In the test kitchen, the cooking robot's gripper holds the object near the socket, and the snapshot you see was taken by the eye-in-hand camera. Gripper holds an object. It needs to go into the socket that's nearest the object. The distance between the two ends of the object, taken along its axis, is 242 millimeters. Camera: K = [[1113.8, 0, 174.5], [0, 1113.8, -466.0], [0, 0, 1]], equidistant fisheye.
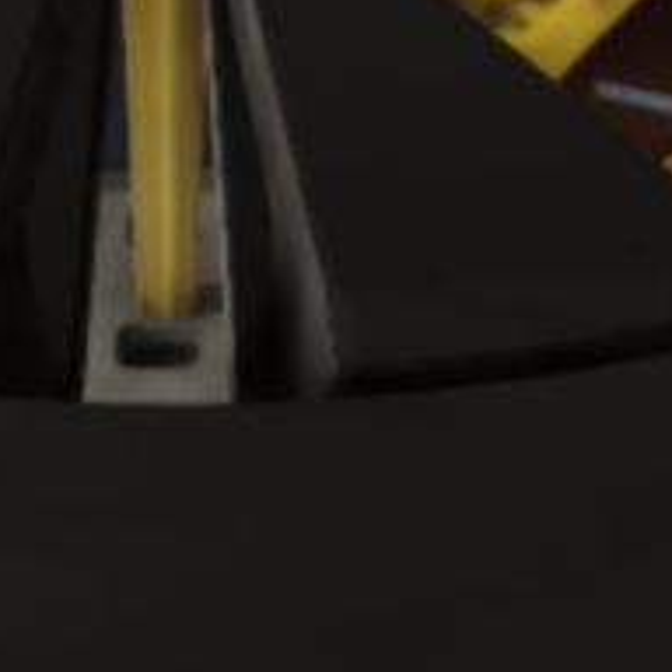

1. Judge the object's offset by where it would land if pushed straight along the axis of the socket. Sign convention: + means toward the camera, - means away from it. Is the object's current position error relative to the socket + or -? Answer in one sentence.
The error is -.
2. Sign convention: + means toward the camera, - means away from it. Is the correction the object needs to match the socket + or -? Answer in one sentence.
The correction is +.
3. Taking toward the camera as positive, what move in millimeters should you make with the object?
6.5 mm
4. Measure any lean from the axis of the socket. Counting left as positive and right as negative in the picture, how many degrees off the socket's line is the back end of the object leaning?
-6°
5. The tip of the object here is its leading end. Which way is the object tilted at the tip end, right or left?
Left
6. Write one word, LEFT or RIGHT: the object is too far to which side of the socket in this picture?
RIGHT
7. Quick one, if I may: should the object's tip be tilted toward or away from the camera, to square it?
Toward
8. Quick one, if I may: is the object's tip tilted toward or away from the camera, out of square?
Away
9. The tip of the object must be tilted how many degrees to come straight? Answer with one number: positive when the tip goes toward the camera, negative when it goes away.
+3°
